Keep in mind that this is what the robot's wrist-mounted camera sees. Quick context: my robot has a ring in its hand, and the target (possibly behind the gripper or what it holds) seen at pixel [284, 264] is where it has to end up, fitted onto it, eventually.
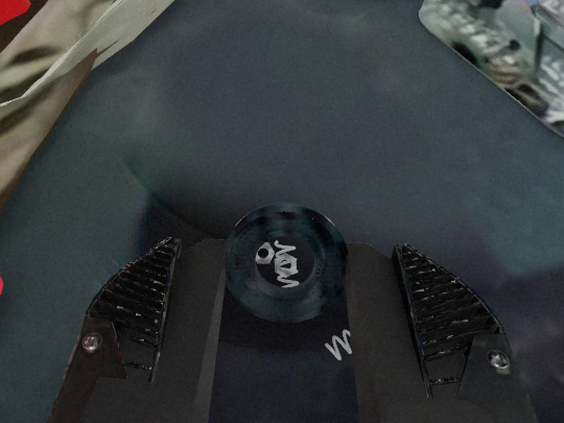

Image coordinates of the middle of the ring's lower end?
(285, 260)
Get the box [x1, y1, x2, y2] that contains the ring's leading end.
[225, 201, 346, 314]
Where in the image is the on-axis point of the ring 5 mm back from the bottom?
(284, 265)
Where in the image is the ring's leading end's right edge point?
(346, 261)
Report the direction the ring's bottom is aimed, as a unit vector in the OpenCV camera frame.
[0.09, -0.23, 0.97]
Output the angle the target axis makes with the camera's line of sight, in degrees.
6
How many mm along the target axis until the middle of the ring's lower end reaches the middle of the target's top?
Can't tell exactly when looking along the axis: about 11 to 30 mm. A side view would help.
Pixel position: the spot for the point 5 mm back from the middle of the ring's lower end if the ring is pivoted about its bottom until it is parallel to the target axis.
(285, 258)
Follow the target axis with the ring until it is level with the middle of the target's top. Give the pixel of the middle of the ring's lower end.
(283, 264)
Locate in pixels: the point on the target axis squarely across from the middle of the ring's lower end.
(286, 260)
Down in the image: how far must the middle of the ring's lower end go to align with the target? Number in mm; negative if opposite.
0
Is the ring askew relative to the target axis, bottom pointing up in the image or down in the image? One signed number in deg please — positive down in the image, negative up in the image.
-28
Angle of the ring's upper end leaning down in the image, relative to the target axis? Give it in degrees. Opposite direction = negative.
28
